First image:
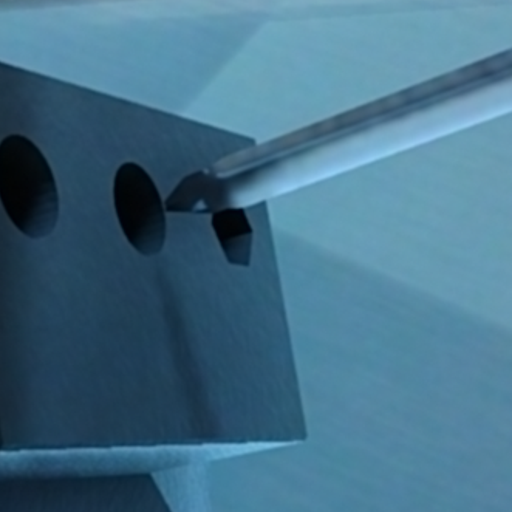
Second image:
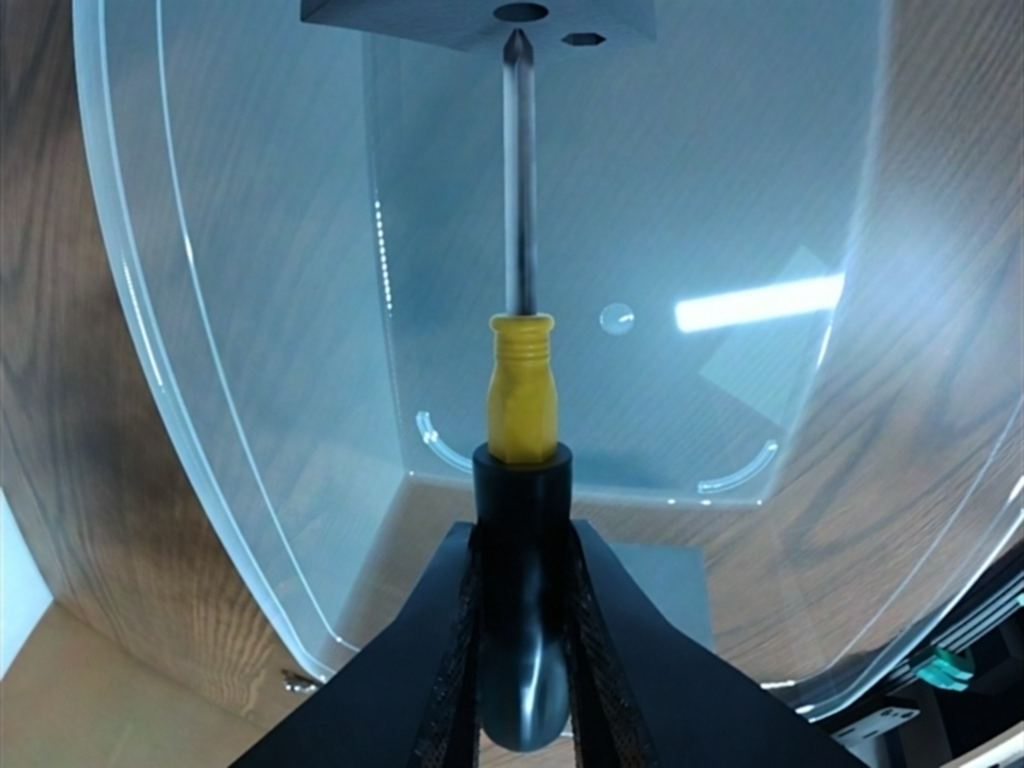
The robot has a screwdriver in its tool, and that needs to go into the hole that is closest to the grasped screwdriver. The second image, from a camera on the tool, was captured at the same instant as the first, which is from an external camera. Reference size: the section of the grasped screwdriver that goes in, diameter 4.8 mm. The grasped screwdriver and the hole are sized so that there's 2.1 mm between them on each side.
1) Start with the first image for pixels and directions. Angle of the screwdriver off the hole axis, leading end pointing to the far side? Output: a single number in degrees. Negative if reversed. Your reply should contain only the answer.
3.7
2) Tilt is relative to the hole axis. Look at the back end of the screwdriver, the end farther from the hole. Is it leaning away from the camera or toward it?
Toward it
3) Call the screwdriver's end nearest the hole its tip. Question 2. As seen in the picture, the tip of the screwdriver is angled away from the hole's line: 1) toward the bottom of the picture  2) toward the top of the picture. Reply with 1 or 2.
1
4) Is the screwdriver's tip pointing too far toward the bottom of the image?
Yes
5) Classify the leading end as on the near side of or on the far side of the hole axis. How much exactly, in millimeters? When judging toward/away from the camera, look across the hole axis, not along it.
0 mm
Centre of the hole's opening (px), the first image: [140, 209]
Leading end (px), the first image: [167, 207]
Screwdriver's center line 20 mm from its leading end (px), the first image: [351, 138]
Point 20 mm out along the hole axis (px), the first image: [330, 153]
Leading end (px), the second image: [518, 28]
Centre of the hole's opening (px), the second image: [520, 12]
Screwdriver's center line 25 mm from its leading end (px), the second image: [520, 169]
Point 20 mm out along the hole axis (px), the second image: [524, 123]
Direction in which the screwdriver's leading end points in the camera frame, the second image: [-0.01, -0.97, -0.23]
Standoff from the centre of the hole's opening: 3 mm
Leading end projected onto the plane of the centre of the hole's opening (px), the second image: [517, 13]
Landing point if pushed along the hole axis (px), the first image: [140, 214]
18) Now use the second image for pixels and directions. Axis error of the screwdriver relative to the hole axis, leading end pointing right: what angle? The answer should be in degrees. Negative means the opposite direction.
0.8
